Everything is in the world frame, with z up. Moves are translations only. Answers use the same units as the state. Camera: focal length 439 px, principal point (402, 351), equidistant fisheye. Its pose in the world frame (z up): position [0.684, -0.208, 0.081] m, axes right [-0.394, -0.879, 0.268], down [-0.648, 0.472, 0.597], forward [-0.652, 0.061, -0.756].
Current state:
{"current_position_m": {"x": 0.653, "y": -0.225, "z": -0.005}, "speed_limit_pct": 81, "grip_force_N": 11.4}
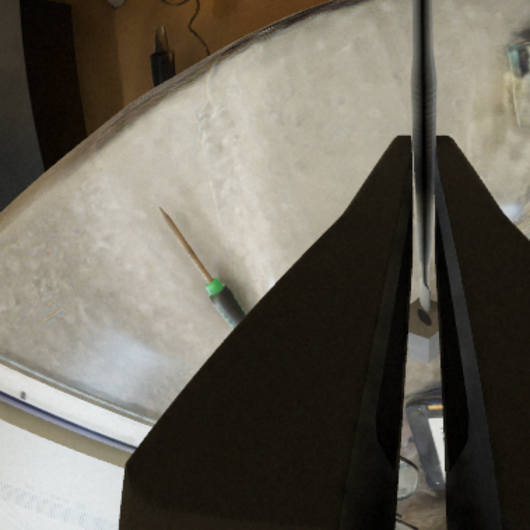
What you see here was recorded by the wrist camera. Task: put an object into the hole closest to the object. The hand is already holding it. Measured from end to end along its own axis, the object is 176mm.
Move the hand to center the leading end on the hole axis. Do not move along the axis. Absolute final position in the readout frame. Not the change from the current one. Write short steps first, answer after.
Now at {"x": 0.653, "y": -0.225, "z": -0.005}
Move by {"x": -0.002, "y": 0.002, "z": 0.003}
x: 0.653 - 0.002 = 0.651
y: -0.225 + 0.002 = -0.223
z: -0.005 + 0.003 = -0.002
Answer: {"x": 0.651, "y": -0.223, "z": -0.002}
